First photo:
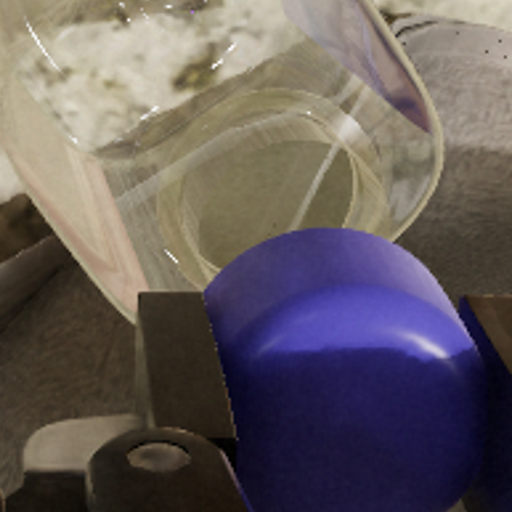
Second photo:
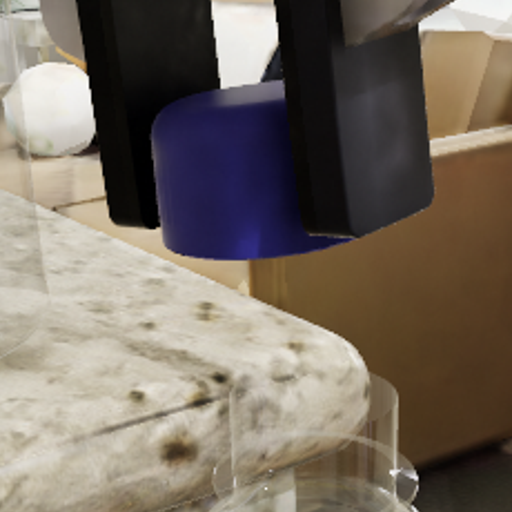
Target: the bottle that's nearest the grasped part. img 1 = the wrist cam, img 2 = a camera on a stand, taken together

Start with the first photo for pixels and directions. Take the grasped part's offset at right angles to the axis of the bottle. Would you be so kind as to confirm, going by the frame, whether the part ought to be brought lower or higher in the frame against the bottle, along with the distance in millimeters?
Higher, 5 mm
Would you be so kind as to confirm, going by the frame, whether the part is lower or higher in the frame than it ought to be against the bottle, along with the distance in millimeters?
Lower, 5 mm
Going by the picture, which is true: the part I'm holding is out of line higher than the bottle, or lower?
lower
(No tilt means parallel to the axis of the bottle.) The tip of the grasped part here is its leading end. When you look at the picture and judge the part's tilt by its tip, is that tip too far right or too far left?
The tip is too far right.
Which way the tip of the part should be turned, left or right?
It should be turned to the left.
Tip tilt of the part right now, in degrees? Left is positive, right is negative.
-4°
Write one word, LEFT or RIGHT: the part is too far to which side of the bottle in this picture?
LEFT
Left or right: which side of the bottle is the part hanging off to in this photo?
left
